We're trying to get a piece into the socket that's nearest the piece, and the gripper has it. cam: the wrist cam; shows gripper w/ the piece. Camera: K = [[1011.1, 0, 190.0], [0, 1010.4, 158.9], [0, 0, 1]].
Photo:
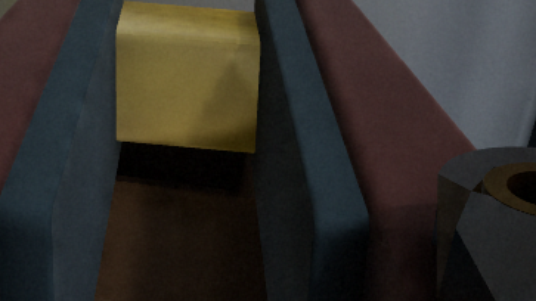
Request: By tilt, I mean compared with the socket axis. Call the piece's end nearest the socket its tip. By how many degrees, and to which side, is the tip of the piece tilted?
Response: 6° to the right
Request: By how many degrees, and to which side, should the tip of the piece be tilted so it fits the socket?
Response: 6° to the left
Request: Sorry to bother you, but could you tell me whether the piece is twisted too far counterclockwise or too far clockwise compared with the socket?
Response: Clockwise
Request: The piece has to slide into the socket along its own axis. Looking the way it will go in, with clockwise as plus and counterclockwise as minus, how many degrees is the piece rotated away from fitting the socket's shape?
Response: +6°
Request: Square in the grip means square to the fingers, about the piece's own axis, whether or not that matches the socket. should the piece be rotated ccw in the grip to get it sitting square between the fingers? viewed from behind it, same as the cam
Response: yes
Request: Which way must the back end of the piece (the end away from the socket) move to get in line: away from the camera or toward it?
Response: Toward it
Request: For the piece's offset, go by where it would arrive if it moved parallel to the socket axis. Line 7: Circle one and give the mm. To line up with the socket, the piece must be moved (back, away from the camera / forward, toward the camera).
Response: Back, away from the camera, 7.6 mm
